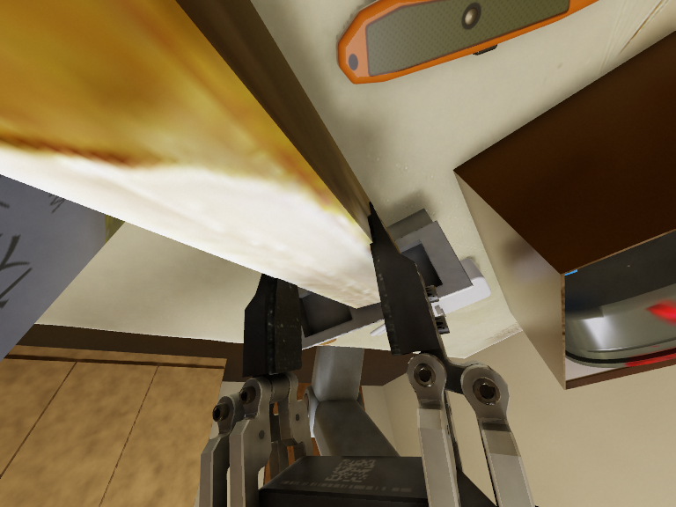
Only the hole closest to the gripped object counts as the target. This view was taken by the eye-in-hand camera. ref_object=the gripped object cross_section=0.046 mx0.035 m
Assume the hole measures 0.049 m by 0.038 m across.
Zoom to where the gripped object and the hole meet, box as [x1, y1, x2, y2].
[230, 100, 530, 400]
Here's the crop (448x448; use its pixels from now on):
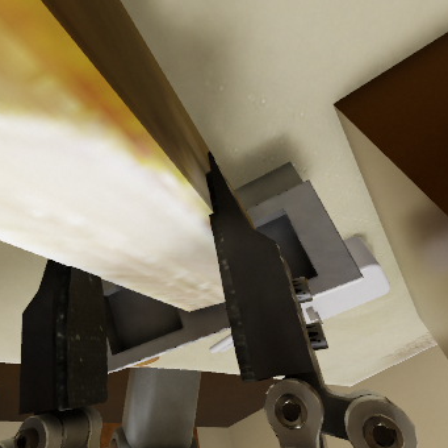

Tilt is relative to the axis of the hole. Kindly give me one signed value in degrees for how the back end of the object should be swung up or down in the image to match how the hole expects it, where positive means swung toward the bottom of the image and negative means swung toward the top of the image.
+8°

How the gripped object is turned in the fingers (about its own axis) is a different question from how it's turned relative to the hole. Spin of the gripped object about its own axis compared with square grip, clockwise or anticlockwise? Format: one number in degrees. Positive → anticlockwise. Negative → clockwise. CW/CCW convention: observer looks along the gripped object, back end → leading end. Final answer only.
2

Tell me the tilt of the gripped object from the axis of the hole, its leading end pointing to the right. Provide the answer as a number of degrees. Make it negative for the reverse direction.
1

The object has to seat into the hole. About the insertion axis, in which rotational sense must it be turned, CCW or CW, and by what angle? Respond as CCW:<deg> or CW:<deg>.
CCW:6

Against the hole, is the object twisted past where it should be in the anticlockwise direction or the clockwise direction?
clockwise

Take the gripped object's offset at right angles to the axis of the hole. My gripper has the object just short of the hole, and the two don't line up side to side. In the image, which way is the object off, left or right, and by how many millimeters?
Left, 17 mm

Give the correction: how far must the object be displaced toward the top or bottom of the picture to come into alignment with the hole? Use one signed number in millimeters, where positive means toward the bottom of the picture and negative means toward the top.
-4 mm

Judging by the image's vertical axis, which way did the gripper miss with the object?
Down
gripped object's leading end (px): (221, 268)
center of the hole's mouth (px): (254, 260)
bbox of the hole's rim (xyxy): [200, 208, 318, 311]
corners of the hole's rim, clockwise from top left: (200, 246), (283, 208), (318, 275), (226, 311)
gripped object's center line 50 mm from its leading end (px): (186, 238)
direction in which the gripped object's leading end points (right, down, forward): [0.44, 0.34, 0.83]

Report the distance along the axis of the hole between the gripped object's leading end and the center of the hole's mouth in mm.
Hard to tell from nearly end-on: roughly 0 to 14 mm. A look from the side would settle it.
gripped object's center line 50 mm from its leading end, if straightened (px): (188, 255)
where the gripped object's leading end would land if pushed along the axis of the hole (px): (223, 269)
